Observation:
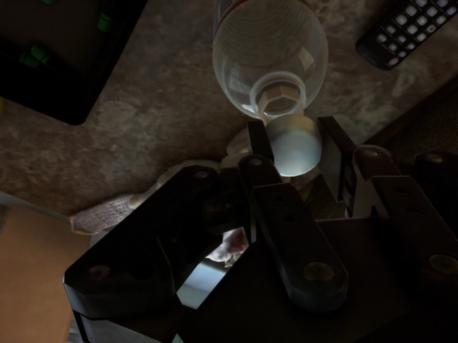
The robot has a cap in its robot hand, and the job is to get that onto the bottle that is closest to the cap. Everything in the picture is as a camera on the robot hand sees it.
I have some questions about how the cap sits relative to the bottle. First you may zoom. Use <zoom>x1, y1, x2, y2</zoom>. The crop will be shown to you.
<zoom>210, 60, 340, 190</zoom>
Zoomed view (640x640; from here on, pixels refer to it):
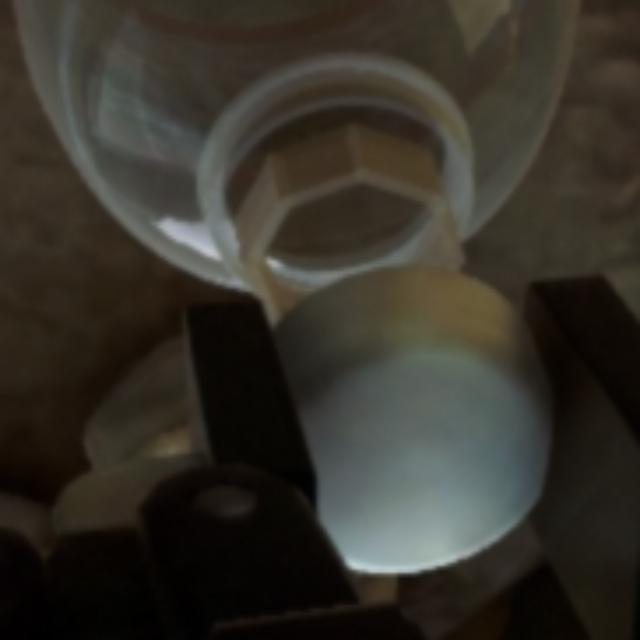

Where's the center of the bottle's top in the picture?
[353, 264]

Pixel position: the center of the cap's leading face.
[390, 393]

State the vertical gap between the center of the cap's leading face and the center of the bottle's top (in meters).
0.0176

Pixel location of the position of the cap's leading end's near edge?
[362, 269]

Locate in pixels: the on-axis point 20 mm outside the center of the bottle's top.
[383, 400]

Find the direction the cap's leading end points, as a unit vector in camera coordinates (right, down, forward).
[-0.05, -0.61, 0.79]

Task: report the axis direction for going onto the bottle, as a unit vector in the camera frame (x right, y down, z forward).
[-0.03, -0.71, 0.70]

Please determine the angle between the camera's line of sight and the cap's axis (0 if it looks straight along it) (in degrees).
35

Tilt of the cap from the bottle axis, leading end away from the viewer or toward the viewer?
away

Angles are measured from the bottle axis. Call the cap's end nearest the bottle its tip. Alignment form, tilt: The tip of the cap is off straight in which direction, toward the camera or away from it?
The tip is off straight by 7° away from the camera.

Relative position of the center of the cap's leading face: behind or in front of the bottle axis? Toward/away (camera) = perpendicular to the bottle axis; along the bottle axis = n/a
behind

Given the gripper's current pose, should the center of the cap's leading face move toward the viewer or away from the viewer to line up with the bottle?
toward
